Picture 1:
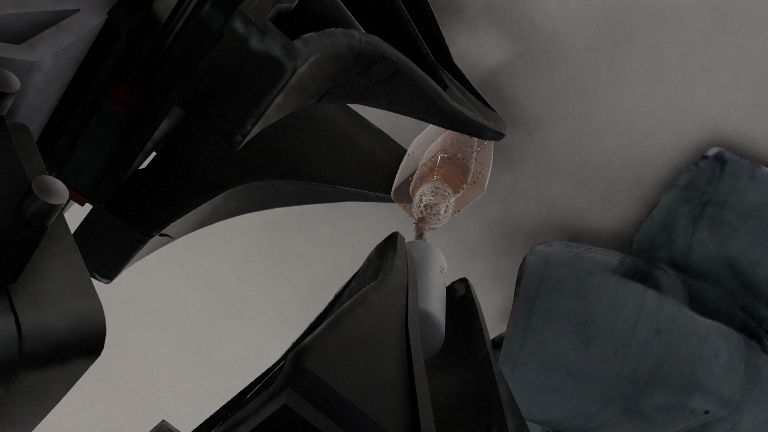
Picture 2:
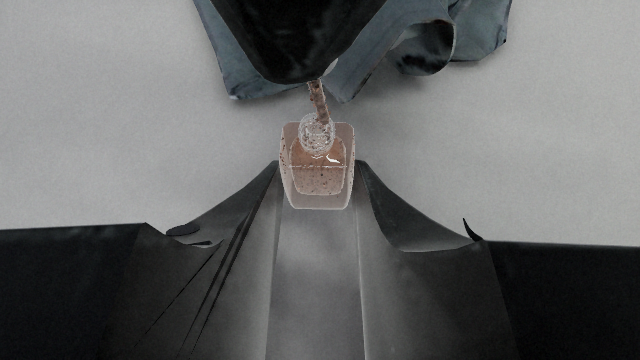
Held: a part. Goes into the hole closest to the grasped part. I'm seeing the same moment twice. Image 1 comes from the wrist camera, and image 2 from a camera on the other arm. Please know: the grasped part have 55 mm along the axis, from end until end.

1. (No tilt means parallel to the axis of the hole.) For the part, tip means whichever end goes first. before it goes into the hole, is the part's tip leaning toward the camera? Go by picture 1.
no
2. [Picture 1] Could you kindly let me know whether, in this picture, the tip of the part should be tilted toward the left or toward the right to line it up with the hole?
The tip should be tilted toward the right.
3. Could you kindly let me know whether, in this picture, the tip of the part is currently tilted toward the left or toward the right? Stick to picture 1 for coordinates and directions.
The tip is tilted toward the left.
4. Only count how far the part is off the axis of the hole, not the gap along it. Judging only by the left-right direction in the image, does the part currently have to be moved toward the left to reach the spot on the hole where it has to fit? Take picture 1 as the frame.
No
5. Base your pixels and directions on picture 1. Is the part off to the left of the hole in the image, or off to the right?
It's off to the left.
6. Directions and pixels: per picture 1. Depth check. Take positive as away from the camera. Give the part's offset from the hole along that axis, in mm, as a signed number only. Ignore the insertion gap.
+1.7
